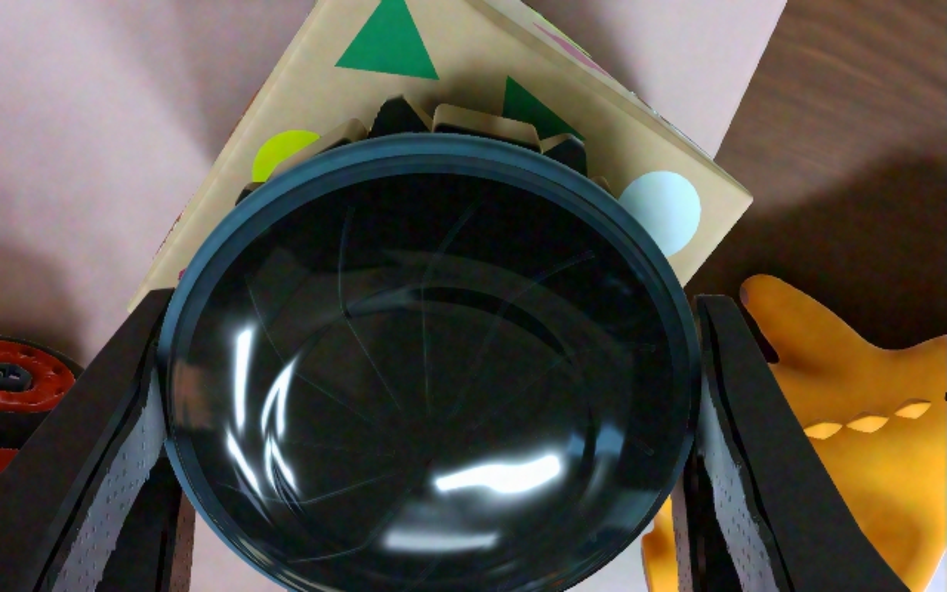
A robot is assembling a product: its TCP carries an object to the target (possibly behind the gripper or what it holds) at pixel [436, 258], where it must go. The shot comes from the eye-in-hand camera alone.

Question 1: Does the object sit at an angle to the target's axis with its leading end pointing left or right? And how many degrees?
1 degree right
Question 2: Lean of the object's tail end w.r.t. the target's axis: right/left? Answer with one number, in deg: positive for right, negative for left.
-1
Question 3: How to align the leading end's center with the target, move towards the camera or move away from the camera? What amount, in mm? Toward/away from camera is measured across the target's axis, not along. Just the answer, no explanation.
5 mm towards
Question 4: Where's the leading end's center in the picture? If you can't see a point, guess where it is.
(436, 316)
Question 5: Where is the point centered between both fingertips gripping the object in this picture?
(437, 339)
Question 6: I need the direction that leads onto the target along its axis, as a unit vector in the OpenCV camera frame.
[-0.03, -0.36, 0.93]
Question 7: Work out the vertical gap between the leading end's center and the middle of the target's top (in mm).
5
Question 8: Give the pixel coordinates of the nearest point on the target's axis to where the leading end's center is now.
(436, 273)
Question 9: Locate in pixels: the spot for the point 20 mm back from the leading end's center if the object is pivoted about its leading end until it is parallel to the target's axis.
(436, 391)
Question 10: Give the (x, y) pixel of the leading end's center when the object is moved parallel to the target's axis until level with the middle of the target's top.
(436, 299)
